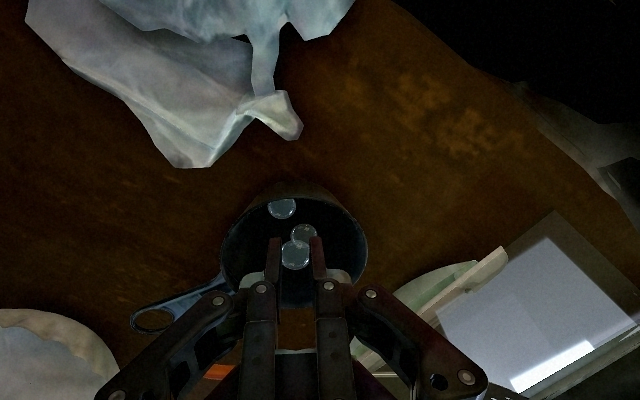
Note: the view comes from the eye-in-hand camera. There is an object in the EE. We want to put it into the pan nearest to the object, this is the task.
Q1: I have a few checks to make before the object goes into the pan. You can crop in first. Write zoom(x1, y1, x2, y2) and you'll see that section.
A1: zoom(160, 100, 430, 370)
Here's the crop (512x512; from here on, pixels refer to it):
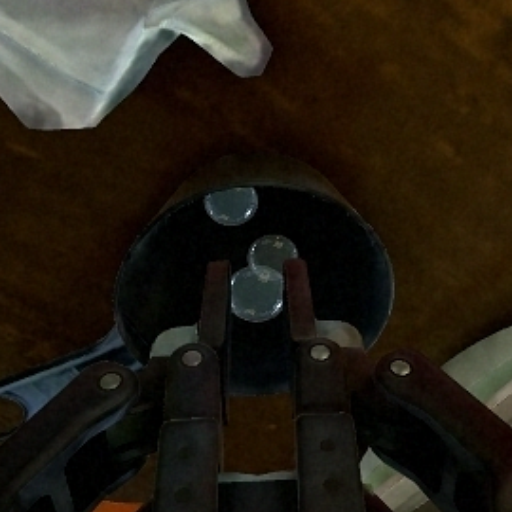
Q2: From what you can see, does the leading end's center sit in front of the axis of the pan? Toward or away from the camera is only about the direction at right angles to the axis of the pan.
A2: yes
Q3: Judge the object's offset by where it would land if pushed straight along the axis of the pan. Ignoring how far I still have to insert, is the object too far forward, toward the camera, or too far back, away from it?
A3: It's too far forward.
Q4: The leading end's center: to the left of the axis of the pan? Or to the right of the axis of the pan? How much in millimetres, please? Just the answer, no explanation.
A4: 0.6 mm right
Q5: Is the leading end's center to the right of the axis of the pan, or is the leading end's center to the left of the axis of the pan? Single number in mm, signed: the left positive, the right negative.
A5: -0.6
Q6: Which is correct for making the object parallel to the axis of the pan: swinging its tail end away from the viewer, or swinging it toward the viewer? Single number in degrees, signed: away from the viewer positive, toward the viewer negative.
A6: 2
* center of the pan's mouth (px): (255, 300)
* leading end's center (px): (257, 286)
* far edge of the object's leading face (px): (257, 310)
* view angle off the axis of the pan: 39°
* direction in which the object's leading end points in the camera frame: [-0.07, -0.46, 0.88]
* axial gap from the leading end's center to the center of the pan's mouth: 6.0 mm
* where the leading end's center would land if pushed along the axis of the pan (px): (256, 275)
